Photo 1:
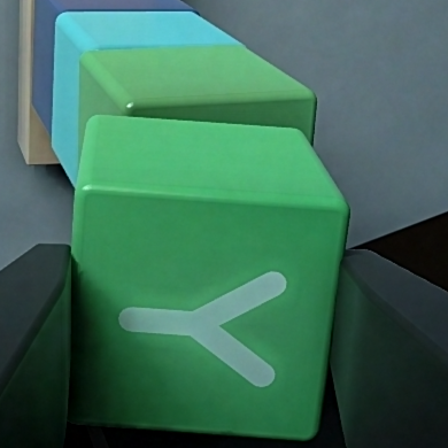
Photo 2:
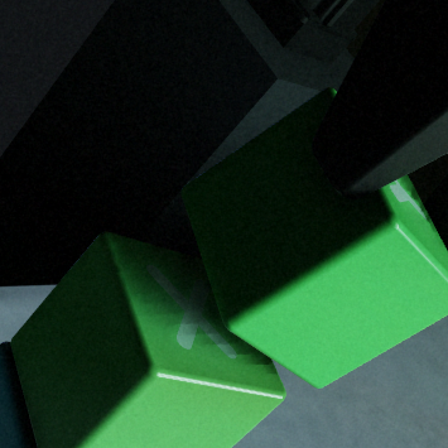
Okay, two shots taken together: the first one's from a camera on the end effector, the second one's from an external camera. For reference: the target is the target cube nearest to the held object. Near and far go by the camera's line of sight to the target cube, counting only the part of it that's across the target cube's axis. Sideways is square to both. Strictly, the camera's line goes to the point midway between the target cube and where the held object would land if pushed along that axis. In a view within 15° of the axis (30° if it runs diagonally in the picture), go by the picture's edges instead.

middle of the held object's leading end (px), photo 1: [186, 221]
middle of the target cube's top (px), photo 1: [218, 192]
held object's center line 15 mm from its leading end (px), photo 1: [193, 265]
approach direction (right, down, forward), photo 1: [-0.23, -0.32, 0.92]
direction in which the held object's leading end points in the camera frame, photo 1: [0.04, -0.27, 0.96]
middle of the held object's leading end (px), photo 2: [248, 291]
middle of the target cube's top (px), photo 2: [197, 312]
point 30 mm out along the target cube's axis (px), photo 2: [320, 184]
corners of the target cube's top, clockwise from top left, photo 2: [99, 225], [232, 264], [293, 398], [152, 372]
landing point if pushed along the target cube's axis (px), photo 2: [225, 314]
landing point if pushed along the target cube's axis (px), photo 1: [173, 204]
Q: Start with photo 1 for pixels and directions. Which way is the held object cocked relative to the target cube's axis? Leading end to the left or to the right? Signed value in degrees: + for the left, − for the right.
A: -10
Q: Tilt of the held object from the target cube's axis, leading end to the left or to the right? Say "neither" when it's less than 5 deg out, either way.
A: right
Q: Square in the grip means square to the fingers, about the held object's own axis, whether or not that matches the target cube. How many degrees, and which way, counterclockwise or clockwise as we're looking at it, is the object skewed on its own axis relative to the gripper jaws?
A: 3 degrees clockwise
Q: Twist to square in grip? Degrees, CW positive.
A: -3°
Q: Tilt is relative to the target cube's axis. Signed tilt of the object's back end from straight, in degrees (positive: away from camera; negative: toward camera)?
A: -13°
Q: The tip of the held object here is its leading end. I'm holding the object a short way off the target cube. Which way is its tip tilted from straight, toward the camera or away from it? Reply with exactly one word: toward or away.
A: away
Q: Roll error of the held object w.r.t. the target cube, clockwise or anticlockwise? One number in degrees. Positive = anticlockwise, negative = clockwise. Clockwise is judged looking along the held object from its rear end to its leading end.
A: -3
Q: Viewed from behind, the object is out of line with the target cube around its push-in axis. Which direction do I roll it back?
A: Counterclockwise
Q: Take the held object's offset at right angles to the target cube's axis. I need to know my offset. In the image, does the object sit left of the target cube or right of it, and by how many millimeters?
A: Left of it, 6.1 mm
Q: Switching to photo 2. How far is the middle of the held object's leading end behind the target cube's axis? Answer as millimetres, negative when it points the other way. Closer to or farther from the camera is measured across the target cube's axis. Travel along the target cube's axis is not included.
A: 6.0
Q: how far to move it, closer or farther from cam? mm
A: closer, 6.0 mm
